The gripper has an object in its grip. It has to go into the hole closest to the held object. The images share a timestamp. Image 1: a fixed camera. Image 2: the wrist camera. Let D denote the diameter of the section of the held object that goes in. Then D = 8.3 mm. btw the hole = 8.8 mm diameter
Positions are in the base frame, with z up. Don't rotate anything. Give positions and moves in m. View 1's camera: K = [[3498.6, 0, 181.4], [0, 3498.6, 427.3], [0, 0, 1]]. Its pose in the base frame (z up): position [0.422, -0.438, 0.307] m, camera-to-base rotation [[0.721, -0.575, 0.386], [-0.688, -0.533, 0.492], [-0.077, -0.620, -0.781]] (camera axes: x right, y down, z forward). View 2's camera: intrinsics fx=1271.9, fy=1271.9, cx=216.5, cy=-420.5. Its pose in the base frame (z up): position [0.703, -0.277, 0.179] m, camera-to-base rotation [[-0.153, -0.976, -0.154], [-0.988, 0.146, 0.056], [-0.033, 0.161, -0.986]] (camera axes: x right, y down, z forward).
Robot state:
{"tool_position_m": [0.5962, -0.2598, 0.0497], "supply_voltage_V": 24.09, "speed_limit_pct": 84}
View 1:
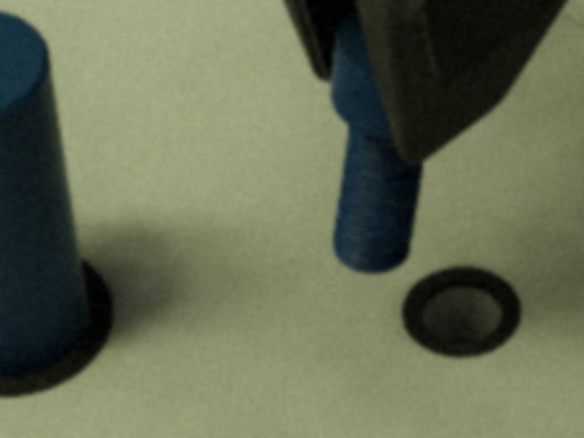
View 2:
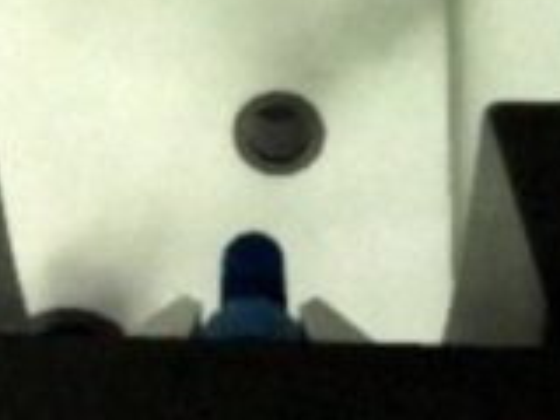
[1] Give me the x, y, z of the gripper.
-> [0.5962, -0.2598, 0.0497]

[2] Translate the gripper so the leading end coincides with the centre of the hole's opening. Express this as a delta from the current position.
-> [0.0085, -0.0048, -0.0139]

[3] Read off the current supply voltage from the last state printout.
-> 24.09 V

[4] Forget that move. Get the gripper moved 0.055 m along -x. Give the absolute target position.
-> [0.5412, -0.2598, 0.0497]
